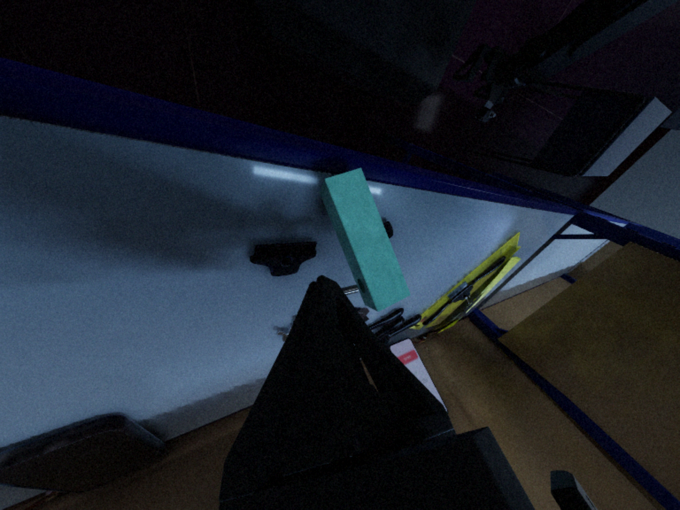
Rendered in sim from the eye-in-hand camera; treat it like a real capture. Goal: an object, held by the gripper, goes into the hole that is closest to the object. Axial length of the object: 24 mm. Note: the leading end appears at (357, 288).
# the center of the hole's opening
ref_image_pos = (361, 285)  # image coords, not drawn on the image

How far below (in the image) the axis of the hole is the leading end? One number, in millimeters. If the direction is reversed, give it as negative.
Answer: 0.4

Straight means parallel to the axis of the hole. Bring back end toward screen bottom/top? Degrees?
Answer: Toward screen bottom, 12°

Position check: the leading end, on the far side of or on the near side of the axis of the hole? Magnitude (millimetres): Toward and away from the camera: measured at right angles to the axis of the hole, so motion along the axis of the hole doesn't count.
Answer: Can't tell exactly from this view: somewhere between 6.0 mm to the near side and 5.0 mm to the far side. A closer look or another angle would help.

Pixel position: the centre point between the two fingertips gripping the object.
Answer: (323, 282)

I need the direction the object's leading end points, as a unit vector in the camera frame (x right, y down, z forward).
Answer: [0.96, -0.19, 0.19]

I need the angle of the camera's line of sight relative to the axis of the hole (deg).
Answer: 74

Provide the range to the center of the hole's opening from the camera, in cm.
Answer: 12.9 cm

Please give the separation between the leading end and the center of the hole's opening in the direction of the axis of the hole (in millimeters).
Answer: 3.3

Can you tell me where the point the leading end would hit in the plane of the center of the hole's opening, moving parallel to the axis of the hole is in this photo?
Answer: (362, 286)

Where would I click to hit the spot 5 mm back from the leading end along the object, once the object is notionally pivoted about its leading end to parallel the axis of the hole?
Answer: (350, 291)
